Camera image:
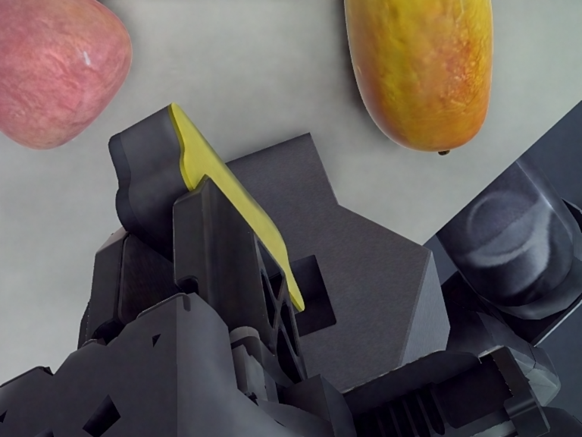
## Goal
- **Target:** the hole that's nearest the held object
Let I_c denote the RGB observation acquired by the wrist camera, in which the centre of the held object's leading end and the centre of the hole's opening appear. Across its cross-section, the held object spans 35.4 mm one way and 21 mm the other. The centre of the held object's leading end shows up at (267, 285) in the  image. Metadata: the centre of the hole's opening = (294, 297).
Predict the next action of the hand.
Tilt the held object's back end 11 deg to the right and 11 deg further from the camera, pivoting on its leading end. Move the held object 6.9 mm to the right and 8.7 mm further from the camera. Then push it straight in.

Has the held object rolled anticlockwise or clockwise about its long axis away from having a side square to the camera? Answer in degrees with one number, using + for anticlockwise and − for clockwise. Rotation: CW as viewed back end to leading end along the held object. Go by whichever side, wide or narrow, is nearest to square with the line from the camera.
-21

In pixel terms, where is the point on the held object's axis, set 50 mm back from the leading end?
(185, 199)

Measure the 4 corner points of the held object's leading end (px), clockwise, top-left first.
(231, 264), (283, 237), (307, 309), (250, 337)

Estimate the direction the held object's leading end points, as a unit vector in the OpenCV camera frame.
[0.40, 0.53, 0.75]

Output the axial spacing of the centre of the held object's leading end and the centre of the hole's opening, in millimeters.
18.1 mm

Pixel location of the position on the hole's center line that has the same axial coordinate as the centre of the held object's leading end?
(278, 260)

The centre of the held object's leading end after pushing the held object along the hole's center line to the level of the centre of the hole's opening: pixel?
(284, 322)

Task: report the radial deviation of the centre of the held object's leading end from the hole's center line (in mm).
11.1 mm
